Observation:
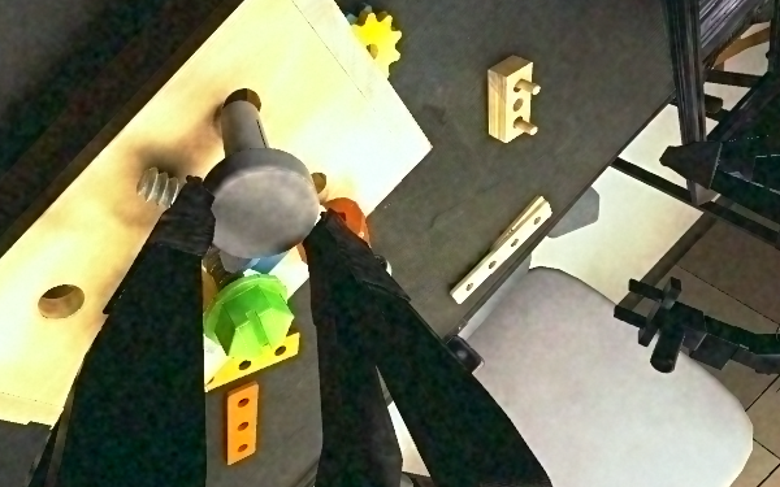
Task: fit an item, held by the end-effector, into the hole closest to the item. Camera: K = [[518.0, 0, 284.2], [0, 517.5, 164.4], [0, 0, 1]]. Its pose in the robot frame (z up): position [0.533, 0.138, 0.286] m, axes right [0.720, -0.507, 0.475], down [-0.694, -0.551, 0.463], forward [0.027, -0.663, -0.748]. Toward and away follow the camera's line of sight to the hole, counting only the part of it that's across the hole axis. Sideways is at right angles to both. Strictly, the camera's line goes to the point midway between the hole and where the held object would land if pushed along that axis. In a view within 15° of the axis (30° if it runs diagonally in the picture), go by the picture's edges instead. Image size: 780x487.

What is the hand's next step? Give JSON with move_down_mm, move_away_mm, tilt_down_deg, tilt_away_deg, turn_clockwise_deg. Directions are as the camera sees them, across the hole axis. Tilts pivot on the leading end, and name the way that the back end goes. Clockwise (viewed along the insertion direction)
{"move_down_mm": -3.0, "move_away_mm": 2.0, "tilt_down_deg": -16, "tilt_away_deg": 9, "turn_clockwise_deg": 0}
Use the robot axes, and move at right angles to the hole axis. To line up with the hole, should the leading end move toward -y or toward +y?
-y
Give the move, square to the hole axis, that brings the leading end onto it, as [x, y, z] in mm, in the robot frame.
[3.1, -1.8, 0.0]
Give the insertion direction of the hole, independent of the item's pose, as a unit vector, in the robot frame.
[0.00, 0.00, -1.00]
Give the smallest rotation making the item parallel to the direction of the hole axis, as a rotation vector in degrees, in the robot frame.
[8, 16, 0]
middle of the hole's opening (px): (241, 108)
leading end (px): (239, 117)
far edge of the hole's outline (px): (254, 120)
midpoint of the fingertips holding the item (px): (261, 200)
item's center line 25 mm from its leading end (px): (248, 156)
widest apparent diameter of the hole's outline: 42 px
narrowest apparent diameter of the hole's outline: 35 px
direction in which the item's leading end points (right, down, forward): [-0.18, -0.56, 0.81]
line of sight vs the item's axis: 30°
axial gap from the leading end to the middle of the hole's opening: 6.1 mm
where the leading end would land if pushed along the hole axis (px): (232, 111)
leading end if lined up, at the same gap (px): (248, 114)
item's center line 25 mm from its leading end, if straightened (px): (271, 148)
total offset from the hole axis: 3.6 mm
